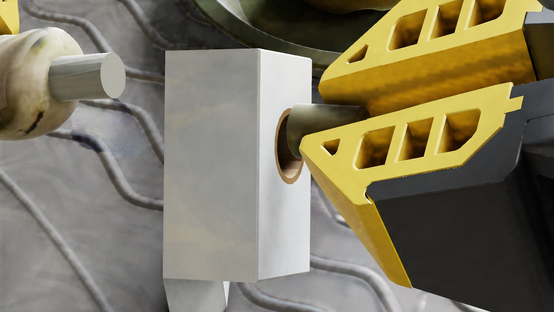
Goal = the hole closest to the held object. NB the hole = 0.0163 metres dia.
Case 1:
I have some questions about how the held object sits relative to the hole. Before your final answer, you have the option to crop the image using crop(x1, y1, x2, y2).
crop(190, 30, 360, 200)
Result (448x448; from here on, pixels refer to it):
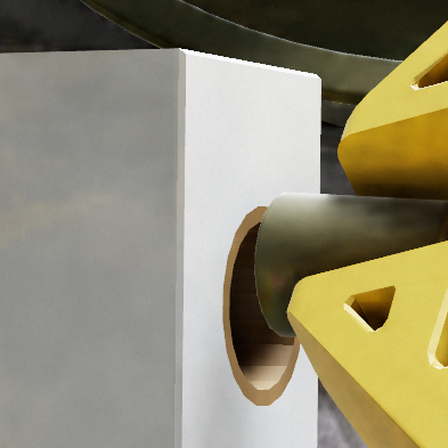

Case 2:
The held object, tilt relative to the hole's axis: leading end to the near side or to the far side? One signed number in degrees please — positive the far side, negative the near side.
1

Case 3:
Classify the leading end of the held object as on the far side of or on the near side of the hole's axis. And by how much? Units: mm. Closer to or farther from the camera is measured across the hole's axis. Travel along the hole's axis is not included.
Near side, 5.0 mm

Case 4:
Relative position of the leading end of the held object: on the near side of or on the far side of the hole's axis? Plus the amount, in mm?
Near side, 5.0 mm

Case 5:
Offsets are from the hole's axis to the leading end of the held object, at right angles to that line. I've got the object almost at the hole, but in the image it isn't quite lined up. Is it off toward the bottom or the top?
top

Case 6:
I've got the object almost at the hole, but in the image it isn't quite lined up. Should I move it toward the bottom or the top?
bottom

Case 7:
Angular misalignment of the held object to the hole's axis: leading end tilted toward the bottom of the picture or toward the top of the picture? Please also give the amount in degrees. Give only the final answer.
Up, 1°

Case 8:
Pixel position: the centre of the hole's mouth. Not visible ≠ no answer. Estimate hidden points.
[264, 306]

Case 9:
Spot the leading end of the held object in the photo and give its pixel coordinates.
[282, 264]

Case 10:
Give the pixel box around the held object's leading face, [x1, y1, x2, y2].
[252, 192, 312, 336]

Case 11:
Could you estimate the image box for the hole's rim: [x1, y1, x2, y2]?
[229, 222, 297, 389]

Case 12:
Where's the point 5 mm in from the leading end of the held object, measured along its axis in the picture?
[331, 265]

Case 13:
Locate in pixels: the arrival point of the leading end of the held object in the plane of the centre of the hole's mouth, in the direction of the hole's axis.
[243, 264]

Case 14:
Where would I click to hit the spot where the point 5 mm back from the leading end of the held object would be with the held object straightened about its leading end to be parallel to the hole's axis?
[331, 264]
